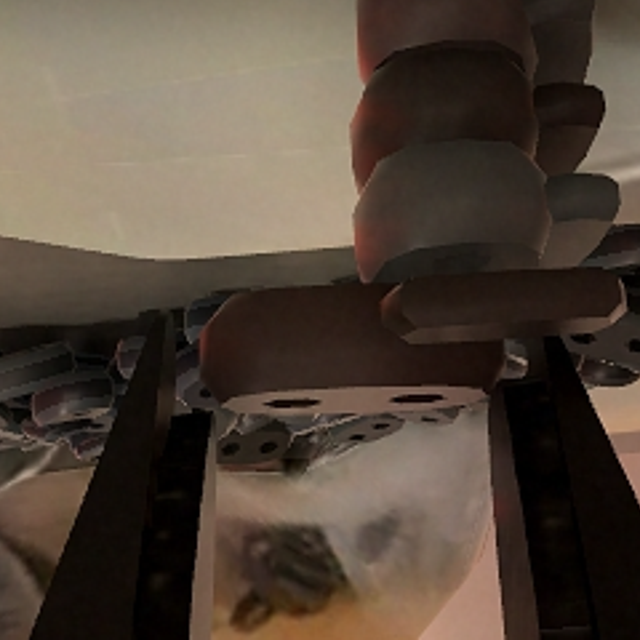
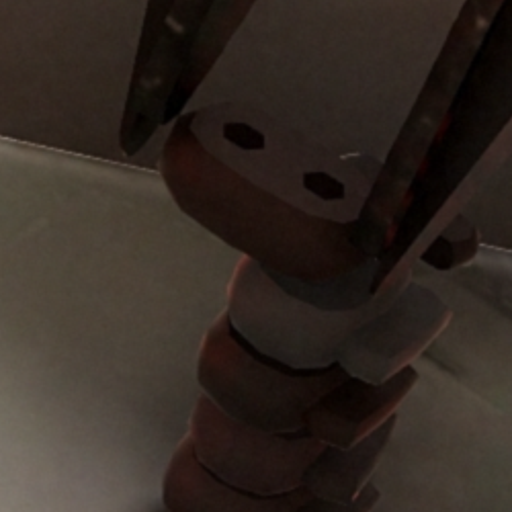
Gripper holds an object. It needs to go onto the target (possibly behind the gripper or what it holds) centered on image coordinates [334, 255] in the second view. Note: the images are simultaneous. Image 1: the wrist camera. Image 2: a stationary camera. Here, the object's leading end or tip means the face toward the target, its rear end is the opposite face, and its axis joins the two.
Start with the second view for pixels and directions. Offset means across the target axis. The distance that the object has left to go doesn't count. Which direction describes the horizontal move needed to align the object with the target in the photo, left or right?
Right
